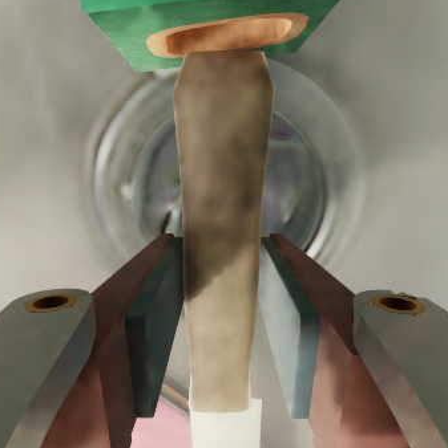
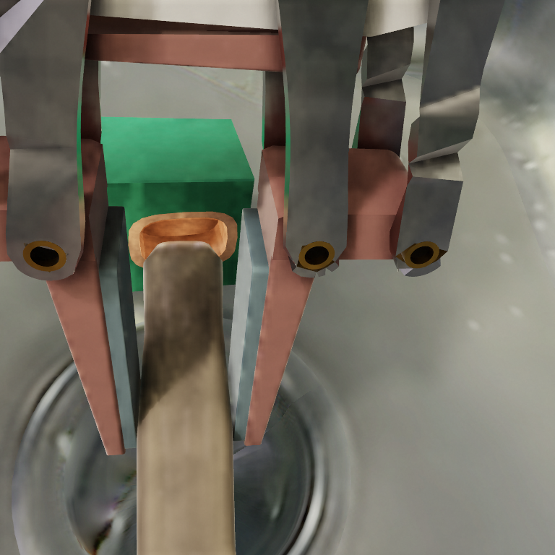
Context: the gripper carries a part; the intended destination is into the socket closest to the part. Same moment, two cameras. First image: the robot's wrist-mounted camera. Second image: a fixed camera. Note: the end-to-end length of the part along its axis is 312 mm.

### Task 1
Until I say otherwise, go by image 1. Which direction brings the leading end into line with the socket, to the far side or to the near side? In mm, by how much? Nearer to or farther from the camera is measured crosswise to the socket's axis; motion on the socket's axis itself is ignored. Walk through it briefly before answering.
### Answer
Image 1: leading end at (224, 50), socket at (225, 38)
Image 2: leading end at (183, 251), socket at (184, 241)
Let g be the gap along the axis, d the offset away from image 1's camera, and s the offset to the right in image 1
s ≈ -0.5 mm
In image 1 it looks 2.2 mm out along the axis: 0.97 g + 0.24 d = 2.2
In image 2 it looks 3.1 mm out along the axis: 0.65 g + 0.76 d + 0.09 s = 3.1
Solving: g = 1.6 mm, d = 2.8 mm
So: Near side, 2.8 mm
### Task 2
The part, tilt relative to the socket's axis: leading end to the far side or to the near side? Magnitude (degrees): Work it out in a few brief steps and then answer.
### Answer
If it were straight, the part would be seen about 77° from end-on
It's seen about 80° from end-on
Its rear end leans 80 - 77 = 3° to the far side, so its leading end points to the near side
So: Near side, 3 deg
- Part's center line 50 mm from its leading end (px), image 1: (222, 255)
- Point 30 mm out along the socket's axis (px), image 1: (237, 179)
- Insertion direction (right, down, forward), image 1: [-0.11, -0.91, -0.39]
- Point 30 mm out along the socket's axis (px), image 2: (197, 308)
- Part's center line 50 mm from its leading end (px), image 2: (185, 382)
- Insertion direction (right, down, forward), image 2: [-0.25, -0.68, 0.69]
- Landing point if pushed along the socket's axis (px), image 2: (183, 248)
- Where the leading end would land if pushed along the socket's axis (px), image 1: (223, 42)
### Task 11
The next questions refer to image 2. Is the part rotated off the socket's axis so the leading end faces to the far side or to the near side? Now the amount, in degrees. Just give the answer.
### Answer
Near side, 2 deg
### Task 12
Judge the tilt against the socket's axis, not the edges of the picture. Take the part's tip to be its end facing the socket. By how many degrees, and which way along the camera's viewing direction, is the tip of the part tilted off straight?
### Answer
2° toward the camera
